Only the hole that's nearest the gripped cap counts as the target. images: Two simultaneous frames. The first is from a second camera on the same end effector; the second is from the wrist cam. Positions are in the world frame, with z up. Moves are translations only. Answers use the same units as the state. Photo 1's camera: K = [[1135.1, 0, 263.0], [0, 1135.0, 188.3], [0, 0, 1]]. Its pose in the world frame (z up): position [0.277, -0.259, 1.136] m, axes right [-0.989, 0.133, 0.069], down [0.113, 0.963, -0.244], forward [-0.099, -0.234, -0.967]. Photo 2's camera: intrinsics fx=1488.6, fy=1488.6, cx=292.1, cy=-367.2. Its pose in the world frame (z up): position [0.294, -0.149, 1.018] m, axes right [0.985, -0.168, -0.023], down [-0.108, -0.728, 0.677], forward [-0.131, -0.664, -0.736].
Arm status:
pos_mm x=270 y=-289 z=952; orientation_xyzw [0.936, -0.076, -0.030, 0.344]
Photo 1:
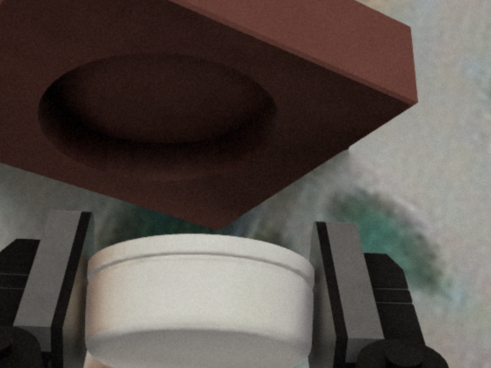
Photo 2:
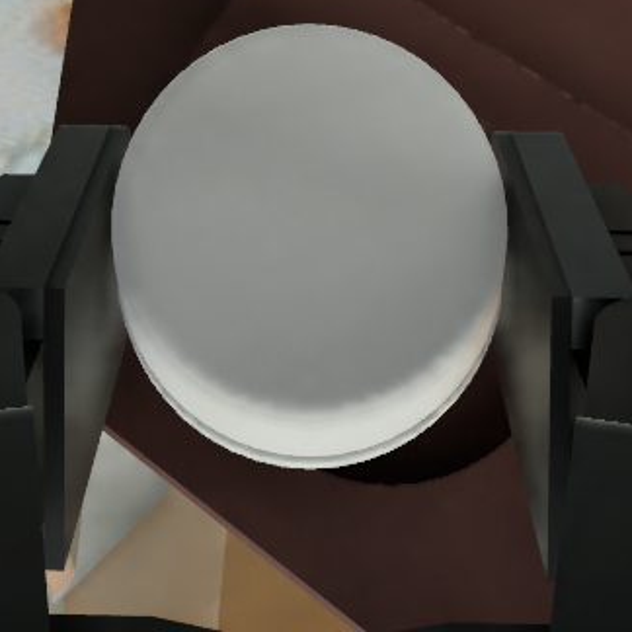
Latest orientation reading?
[0.936, -0.076, -0.030, 0.344]

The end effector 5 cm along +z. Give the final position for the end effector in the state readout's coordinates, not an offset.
x=270 y=-289 z=1002

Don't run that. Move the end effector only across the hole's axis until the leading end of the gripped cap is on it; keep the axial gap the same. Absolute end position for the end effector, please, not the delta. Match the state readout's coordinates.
x=278 y=-289 z=948
